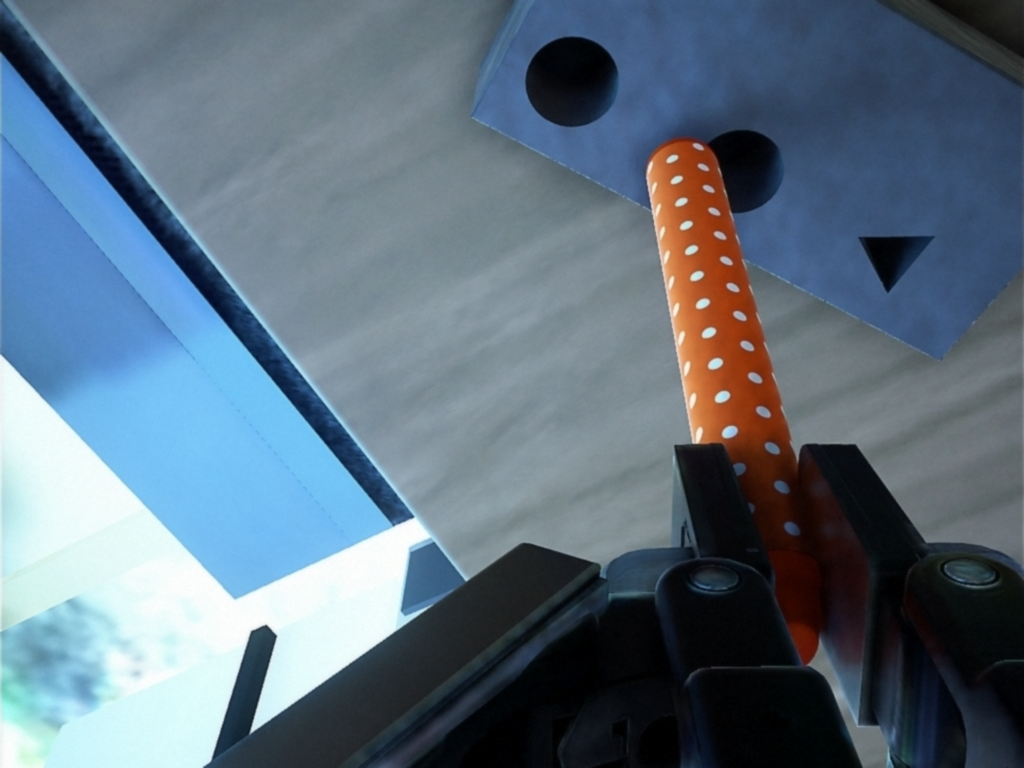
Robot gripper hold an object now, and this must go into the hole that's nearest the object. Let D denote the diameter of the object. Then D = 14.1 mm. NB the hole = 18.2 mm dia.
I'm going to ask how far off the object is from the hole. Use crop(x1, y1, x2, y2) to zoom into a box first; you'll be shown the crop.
crop(520, 0, 890, 370)
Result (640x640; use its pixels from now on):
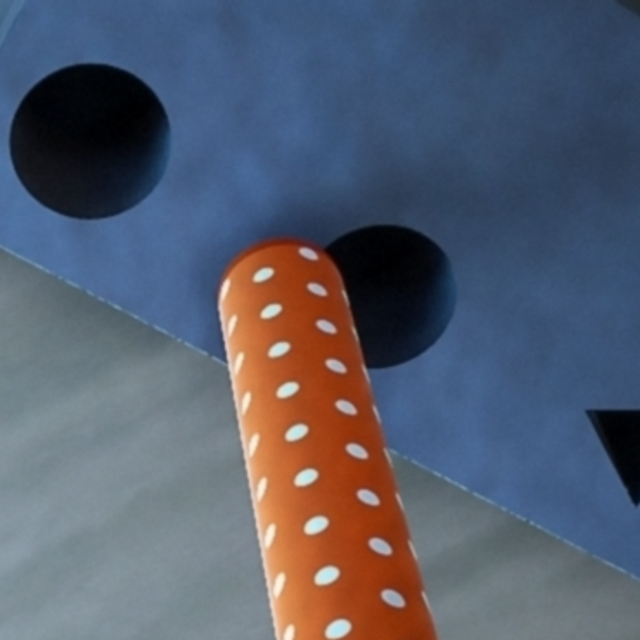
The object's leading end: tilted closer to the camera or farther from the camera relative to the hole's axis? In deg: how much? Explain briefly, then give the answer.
If it were straight, the object would be seen about 25° from end-on
It's seen about 32° from end-on
Its back end leans 32 - 25 = 7° farther from the camera, so its leading end points closer to the camera
=> closer, 7 deg
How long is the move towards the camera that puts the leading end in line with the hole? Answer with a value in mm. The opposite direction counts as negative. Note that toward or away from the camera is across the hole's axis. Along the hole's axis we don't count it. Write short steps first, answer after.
Leading end at (278, 289), hole at (378, 298)
Gap along the axis ≈ 6.4 mm
Pushed straight in, it lands at (275, 266)
Its miss has a component of 55.2 px closer to the camera
Scale that way ≈ 7.87 px/mm
Offset = 55.2 / 7.87 = 7.0 mm
=> -7.0
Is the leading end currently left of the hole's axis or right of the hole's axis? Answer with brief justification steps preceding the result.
Leading end at (278, 289), hole at (378, 298)
Gap along the axis ≈ 6.4 mm
Pushed straight in, it lands at (275, 266)
Its miss has a component of 94.0 px left
Scale that way ≈ 8.74 px/mm
Offset = 94.0 / 8.74 = 10.8 mm
=> left
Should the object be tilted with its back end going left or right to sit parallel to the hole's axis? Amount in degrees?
left, 1 deg
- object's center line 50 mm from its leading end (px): (337, 557)
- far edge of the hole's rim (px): (392, 366)
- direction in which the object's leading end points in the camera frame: [-0.01, -0.65, 0.76]
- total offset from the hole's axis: 12.8 mm
